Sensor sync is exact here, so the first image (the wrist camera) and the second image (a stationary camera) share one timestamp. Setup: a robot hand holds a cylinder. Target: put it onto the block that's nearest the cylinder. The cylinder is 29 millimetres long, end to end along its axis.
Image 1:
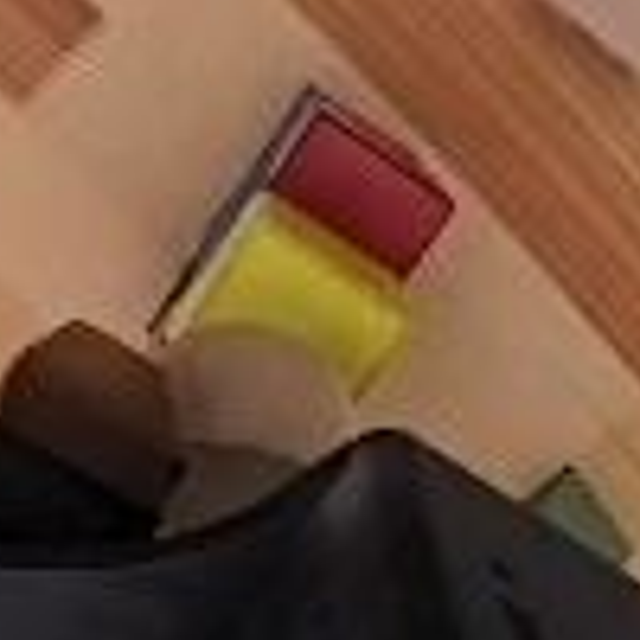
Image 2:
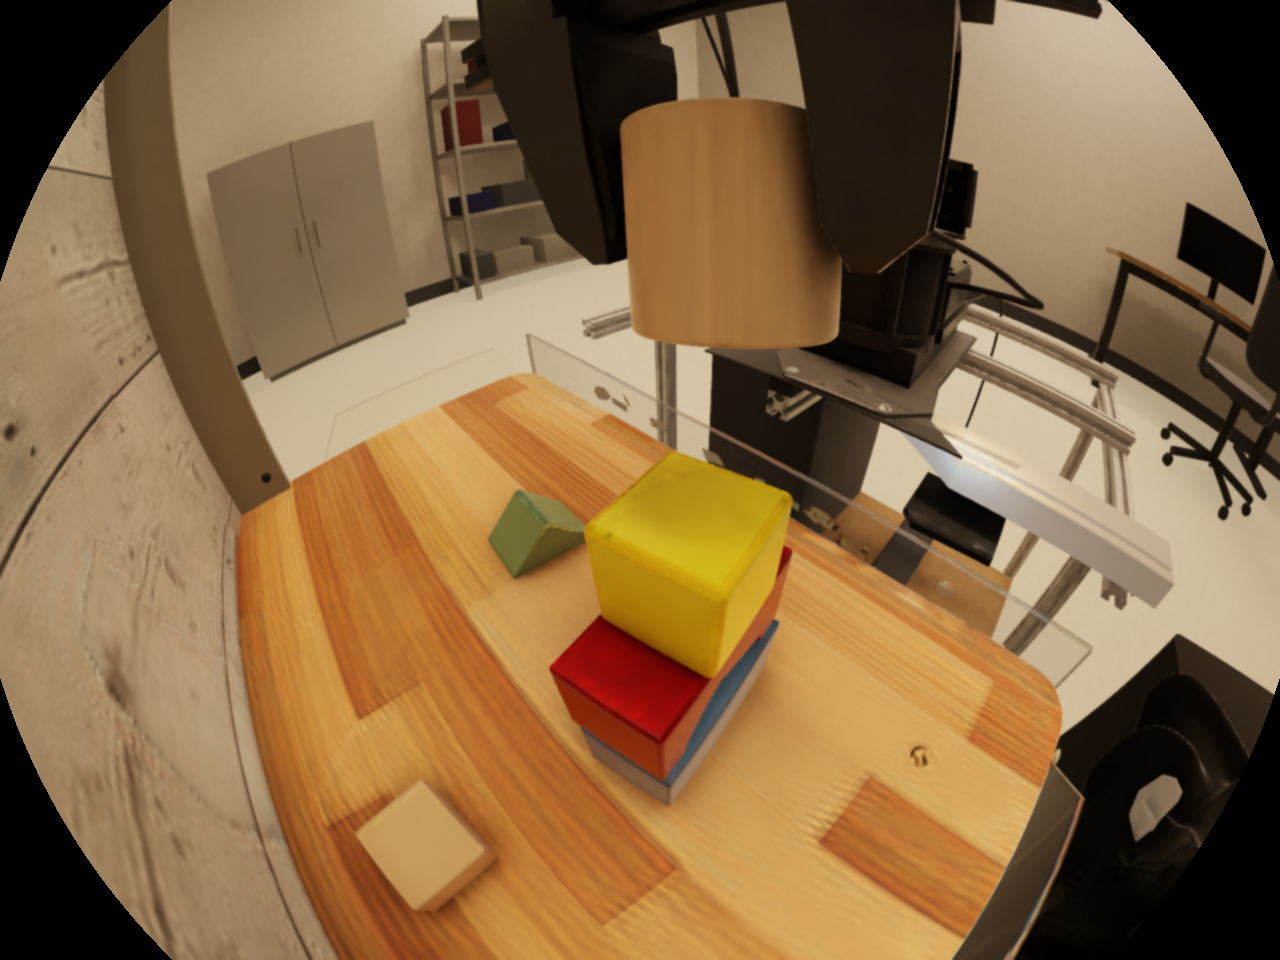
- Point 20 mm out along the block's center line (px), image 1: (281, 388)
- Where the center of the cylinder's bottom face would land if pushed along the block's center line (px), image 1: (249, 348)
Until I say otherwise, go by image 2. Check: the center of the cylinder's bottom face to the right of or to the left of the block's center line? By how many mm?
Right, 5.1 mm
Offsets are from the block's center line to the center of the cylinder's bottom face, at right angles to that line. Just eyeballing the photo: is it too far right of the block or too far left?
It's too far right.
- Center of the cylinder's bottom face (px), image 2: (734, 327)
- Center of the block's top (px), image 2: (693, 508)
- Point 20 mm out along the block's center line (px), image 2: (696, 411)
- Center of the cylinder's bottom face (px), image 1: (238, 425)
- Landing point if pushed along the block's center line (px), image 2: (722, 506)
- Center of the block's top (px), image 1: (283, 346)
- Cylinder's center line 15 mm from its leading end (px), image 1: (233, 490)
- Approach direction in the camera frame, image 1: [0.16, -0.32, 0.93]
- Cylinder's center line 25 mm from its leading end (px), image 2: (731, 152)
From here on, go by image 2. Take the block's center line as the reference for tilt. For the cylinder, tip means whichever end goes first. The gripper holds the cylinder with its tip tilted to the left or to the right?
The tip is tilted to the right.
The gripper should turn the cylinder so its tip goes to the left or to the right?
So the tip goes to the left.
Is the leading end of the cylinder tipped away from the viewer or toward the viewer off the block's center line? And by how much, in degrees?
Toward, 9°
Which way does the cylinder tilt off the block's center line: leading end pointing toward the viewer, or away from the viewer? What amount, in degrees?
Toward, 9°
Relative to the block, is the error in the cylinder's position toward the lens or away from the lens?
Away from the lens
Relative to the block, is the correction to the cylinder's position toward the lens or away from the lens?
Toward the lens
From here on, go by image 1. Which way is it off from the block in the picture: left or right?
Left
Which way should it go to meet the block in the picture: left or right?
Right
